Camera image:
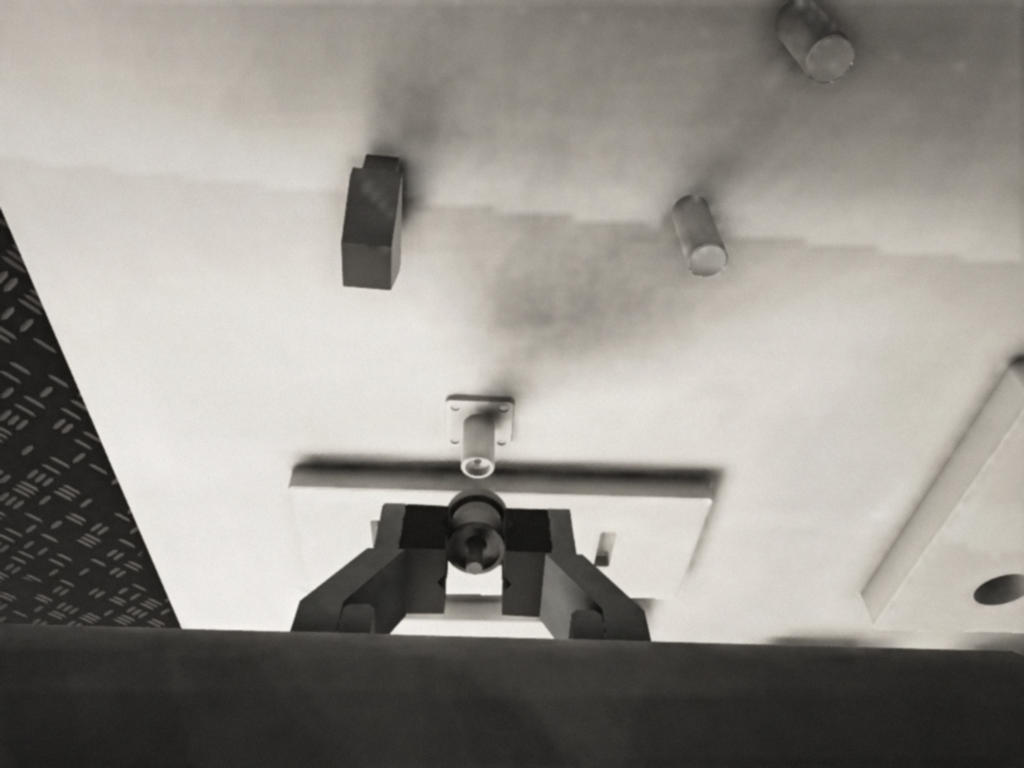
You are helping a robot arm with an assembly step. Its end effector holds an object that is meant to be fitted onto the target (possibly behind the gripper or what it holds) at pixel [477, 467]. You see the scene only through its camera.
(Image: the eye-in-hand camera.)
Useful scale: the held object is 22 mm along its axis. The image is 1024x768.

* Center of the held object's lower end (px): (477, 514)
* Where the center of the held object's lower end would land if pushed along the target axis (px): (478, 472)
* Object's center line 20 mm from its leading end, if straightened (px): (474, 587)

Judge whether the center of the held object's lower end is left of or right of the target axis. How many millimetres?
0 mm

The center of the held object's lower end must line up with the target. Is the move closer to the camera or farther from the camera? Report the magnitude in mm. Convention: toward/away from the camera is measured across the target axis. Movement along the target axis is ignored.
Closer, 2 mm

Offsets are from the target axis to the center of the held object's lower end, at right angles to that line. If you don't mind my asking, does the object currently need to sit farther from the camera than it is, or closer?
closer

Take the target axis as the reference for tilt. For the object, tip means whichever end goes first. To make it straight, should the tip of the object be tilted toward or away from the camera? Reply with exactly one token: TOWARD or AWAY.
TOWARD

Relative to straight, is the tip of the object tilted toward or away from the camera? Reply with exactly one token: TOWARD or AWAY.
AWAY
